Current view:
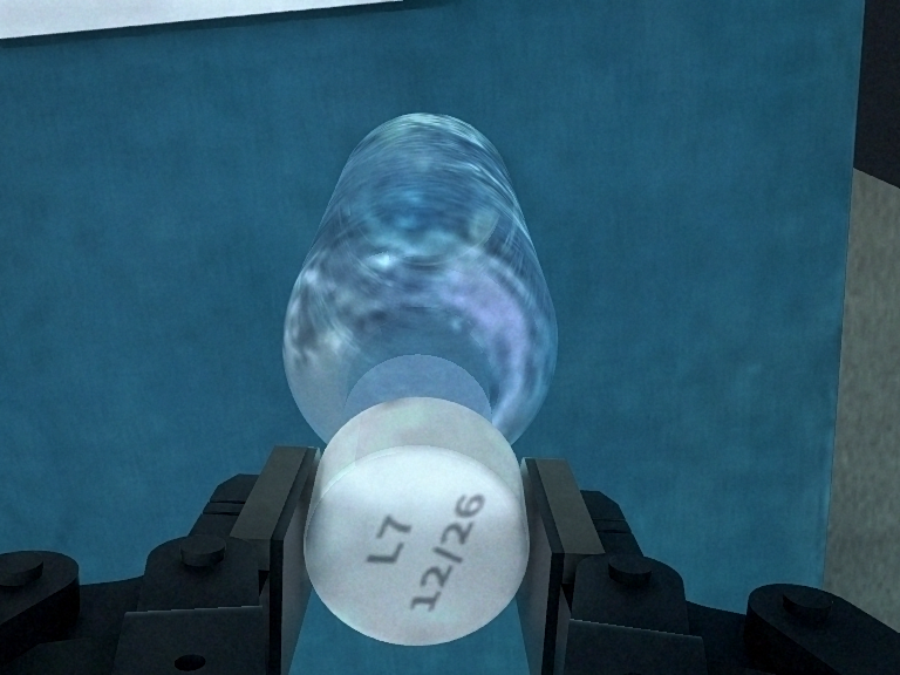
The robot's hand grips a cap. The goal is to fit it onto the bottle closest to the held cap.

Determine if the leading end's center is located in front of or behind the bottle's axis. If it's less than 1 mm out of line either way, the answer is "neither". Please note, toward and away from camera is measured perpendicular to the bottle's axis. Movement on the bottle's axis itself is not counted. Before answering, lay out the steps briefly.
Leading end at [418, 492], bottle at [417, 424]
Gap along the axis ≈ 20.5 mm
Pushed straight on, it lands at [419, 434]
Its miss has a component of 10.0 px away from the viewer
Scale that way ≈ 5.21 px/mm
Offset = 10.0 / 5.21 = 1.9 mm
Answer: behind
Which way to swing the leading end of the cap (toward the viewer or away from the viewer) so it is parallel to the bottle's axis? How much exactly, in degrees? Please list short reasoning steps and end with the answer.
If it were straight, the cap would be seen about 29° from end-on
It's seen about 28° from end-on
Its back end leans 29 - 28 = 1° toward the viewer, so its leading end points away from the viewer
Answer: toward, 1°
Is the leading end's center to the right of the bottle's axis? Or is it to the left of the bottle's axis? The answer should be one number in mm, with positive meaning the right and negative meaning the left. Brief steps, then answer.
Leading end at [418, 492], bottle at [417, 424]
Gap along the axis ≈ 20.5 mm
Pushed straight on, it lands at [419, 434]
Its miss has a component of 1.8 px to the right
Scale that way ≈ 5.75 px/mm
Offset = 1.8 / 5.75 = 0.3 mm
Answer: 0.3
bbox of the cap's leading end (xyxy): [315, 395, 522, 581]
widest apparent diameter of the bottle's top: 151 px
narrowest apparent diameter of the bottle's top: 134 px
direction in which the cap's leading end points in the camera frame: [-0.02, -0.32, 0.95]
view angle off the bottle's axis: 25°
